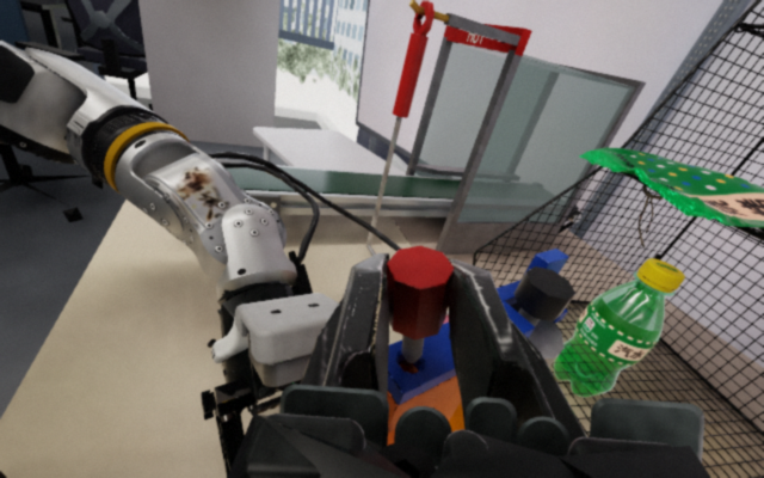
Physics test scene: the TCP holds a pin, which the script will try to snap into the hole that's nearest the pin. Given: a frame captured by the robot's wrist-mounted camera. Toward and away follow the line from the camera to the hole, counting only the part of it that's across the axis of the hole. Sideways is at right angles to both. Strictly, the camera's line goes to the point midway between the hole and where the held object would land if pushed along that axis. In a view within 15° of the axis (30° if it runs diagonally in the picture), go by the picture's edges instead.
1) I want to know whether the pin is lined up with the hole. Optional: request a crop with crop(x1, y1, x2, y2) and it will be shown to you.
crop(350, 290, 470, 410)
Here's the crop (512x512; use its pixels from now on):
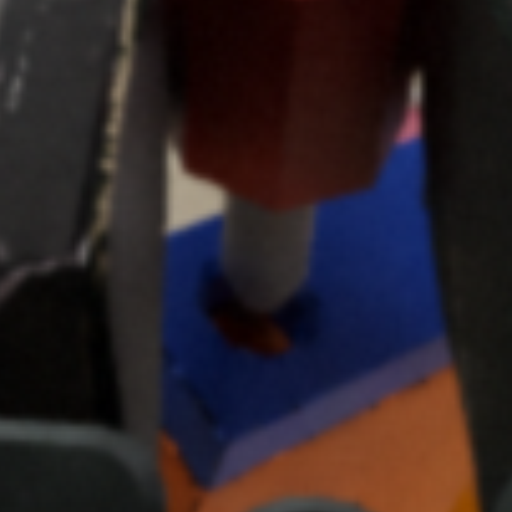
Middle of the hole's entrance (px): (258, 302)
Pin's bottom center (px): (261, 290)
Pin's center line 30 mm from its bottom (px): (287, 26)
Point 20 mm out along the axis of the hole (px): (329, 128)
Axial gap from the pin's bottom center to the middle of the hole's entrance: 1 mm
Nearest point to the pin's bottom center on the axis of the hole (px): (263, 291)
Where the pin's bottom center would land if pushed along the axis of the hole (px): (256, 302)
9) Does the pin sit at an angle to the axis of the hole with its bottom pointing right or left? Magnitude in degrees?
Right, 10 degrees
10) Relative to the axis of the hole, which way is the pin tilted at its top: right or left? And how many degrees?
Left, 10 degrees
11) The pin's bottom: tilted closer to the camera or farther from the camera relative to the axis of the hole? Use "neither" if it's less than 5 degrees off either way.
Farther
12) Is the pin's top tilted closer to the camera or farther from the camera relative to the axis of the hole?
Closer
